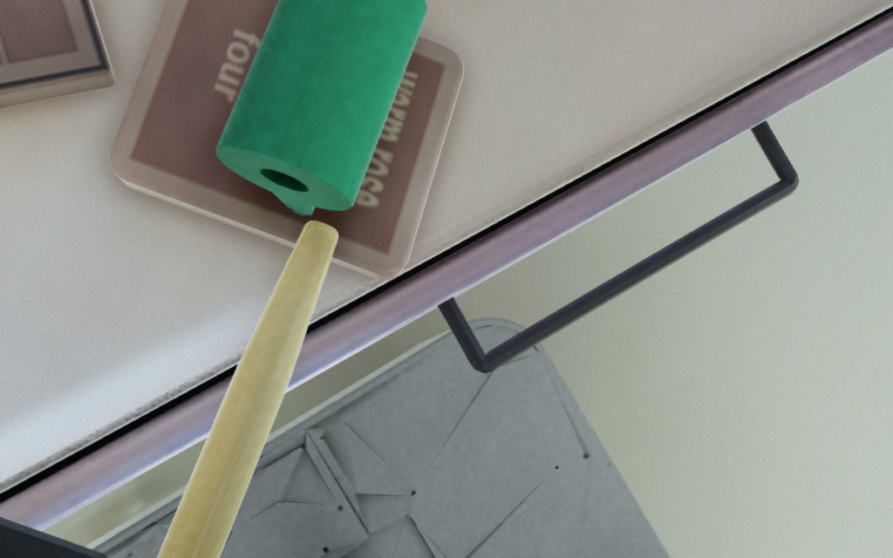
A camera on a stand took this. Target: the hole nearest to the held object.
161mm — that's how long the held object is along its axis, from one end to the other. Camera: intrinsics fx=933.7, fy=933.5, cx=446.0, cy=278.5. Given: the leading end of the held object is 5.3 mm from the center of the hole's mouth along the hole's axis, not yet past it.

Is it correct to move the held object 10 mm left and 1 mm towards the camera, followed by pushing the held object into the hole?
Yes. It's already straight, so go ahead.

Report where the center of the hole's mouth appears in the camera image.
(284, 180)

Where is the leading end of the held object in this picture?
(324, 225)

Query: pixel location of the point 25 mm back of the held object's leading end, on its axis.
(278, 342)

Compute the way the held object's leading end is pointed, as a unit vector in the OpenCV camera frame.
[0.33, -0.92, 0.19]

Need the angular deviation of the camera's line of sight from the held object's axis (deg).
79

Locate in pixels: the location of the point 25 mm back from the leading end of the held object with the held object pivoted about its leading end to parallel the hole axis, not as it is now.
(278, 342)

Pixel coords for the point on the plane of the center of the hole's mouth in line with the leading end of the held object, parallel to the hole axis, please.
(333, 201)
